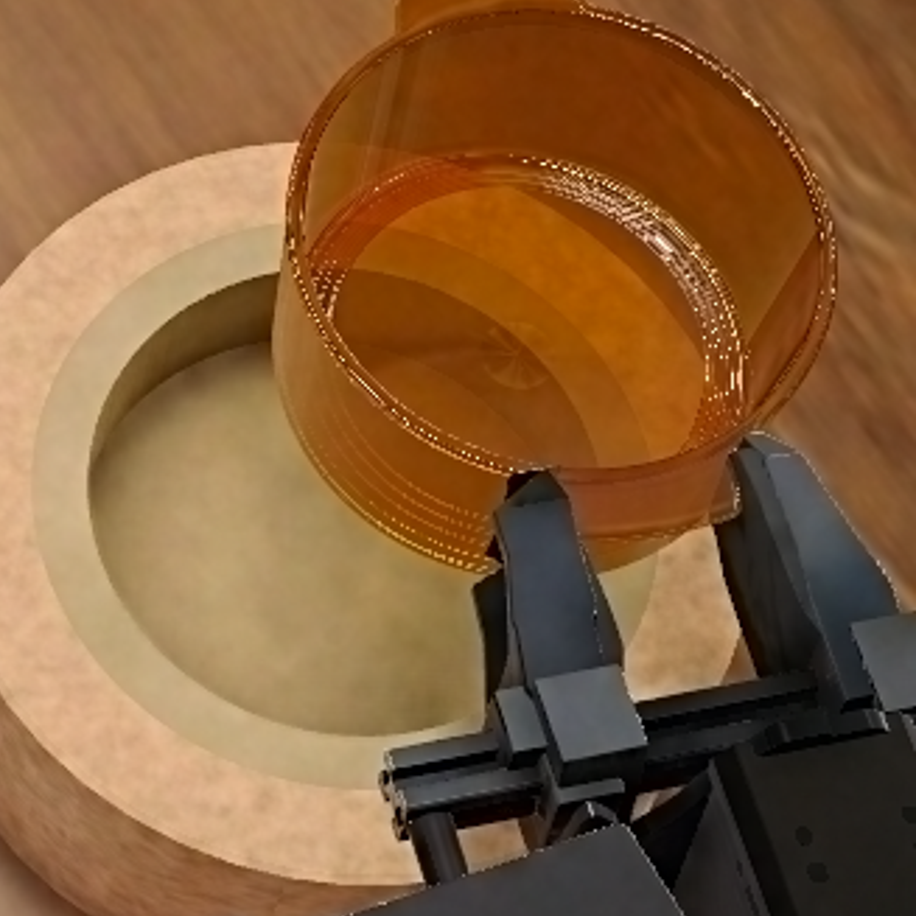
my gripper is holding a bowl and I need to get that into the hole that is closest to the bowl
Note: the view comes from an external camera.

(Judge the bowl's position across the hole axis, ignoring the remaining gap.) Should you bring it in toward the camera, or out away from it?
In toward the camera

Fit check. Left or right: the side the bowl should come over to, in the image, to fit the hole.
Left

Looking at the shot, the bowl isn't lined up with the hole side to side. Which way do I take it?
Left

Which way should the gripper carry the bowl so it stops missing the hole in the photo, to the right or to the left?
It should carry it to the left.
